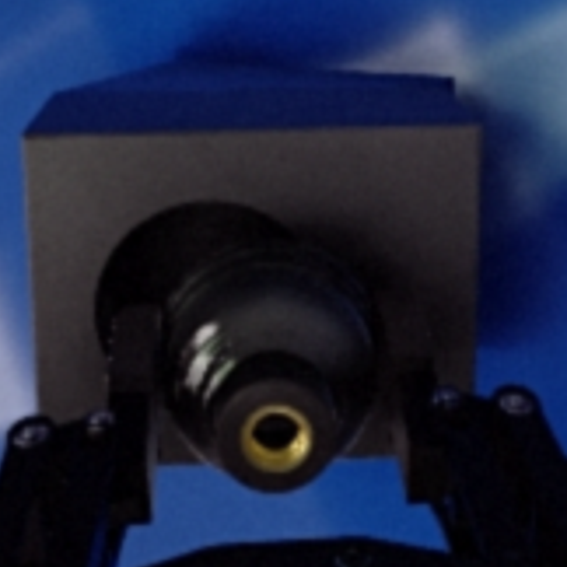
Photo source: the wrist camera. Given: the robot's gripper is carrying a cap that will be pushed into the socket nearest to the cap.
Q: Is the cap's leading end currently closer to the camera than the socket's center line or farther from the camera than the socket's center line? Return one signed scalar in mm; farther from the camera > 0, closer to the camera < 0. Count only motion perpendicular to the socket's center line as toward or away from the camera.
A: 4.5
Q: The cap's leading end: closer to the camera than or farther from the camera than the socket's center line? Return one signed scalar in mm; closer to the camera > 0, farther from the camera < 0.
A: -4.5
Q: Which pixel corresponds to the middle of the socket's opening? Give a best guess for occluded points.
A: (210, 310)
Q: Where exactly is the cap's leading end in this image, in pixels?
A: (267, 341)
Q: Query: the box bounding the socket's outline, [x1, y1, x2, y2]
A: [94, 201, 324, 416]
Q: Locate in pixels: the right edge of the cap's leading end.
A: (376, 337)
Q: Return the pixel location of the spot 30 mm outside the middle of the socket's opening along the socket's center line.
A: (206, 400)
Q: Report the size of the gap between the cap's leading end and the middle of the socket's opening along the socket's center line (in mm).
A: 4.2 mm
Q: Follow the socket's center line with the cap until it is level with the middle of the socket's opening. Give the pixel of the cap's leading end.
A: (266, 330)
